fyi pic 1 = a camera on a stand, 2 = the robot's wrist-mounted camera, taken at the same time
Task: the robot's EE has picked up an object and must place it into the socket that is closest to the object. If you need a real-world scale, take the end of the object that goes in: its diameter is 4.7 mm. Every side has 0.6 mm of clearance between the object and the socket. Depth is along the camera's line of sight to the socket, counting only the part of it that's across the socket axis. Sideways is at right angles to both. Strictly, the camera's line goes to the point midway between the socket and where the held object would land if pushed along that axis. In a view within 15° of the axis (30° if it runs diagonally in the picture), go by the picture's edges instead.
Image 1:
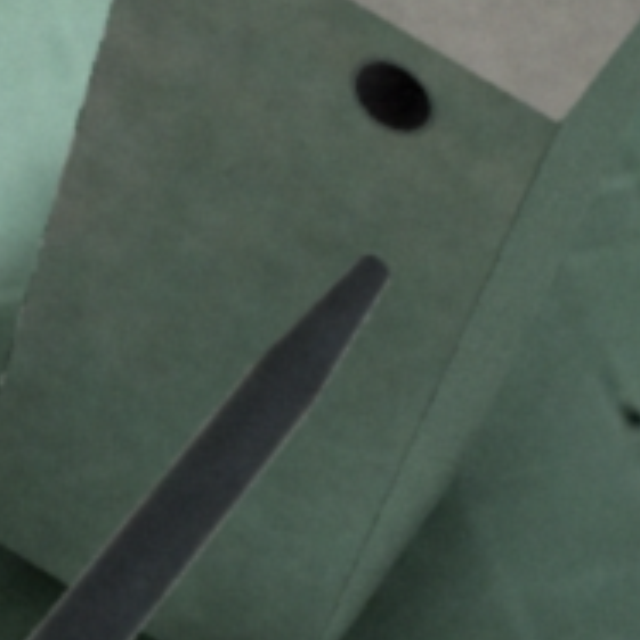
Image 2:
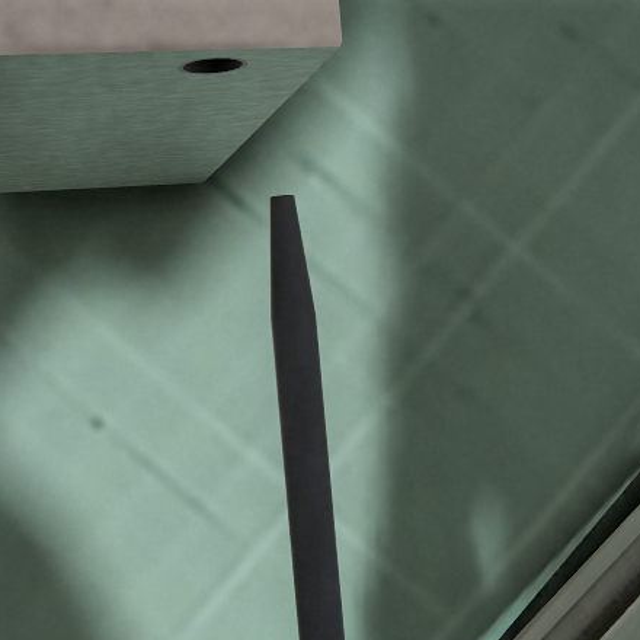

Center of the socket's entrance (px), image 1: x=392, y=96
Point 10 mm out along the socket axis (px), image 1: x=321, y=180
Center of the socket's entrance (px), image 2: x=212, y=66
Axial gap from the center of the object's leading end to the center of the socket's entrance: 12.6 mm
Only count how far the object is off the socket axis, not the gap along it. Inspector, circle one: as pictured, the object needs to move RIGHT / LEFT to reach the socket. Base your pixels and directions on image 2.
Left
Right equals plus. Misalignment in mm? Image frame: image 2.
5.6 mm
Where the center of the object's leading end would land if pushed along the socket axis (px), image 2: x=270, y=69
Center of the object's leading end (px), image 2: x=282, y=196
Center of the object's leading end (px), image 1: x=373, y=270
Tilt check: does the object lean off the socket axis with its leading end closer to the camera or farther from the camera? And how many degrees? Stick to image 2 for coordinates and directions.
Closer, 0.4°
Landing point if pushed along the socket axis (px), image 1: x=461, y=160
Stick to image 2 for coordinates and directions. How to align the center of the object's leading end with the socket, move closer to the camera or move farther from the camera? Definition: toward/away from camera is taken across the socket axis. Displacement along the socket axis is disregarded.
Closer
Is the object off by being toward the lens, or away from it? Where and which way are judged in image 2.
Away from the lens, 3.3 mm.
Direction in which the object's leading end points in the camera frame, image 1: [0.39, -0.53, 0.75]
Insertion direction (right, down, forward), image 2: [-0.09, -0.99, -0.07]
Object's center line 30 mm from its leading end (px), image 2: x=309, y=493
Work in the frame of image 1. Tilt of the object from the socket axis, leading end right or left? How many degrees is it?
Left, 0.3°
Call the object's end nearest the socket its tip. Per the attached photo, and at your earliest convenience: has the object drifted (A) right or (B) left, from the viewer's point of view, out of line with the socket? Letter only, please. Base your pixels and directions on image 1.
A
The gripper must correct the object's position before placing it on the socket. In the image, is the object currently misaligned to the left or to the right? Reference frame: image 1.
To the right
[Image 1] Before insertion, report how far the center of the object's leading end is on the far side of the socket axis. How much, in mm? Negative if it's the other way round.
0.7
